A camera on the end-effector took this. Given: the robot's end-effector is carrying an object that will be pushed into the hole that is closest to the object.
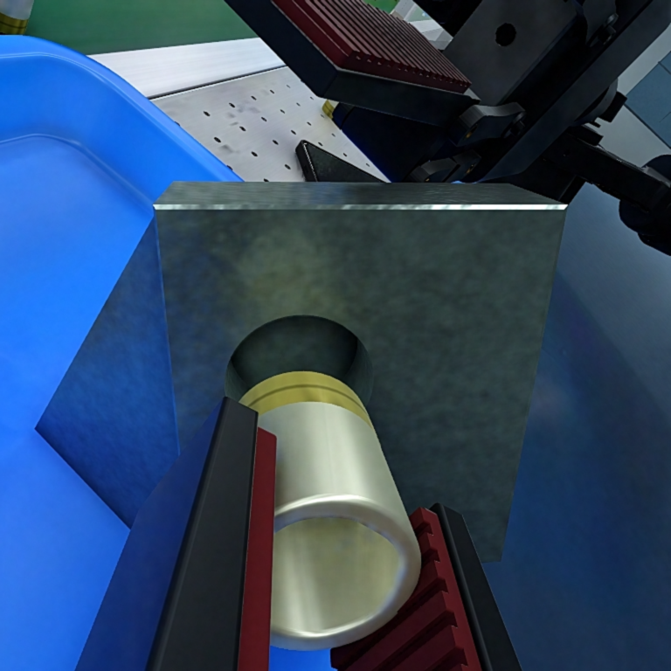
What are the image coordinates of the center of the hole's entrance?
(300, 384)
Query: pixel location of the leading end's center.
(298, 434)
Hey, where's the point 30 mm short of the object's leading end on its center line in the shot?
(322, 580)
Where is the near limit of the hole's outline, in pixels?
(290, 315)
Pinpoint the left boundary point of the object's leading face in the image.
(226, 446)
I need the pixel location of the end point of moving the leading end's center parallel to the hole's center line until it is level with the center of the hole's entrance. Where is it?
(292, 388)
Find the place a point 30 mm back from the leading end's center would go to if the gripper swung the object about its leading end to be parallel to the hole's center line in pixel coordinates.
(318, 581)
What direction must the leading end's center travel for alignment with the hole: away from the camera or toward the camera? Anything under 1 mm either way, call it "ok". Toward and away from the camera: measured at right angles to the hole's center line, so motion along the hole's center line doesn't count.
ok
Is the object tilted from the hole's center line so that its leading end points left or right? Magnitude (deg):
left, 1°
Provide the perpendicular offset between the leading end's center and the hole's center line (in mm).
1.6 mm
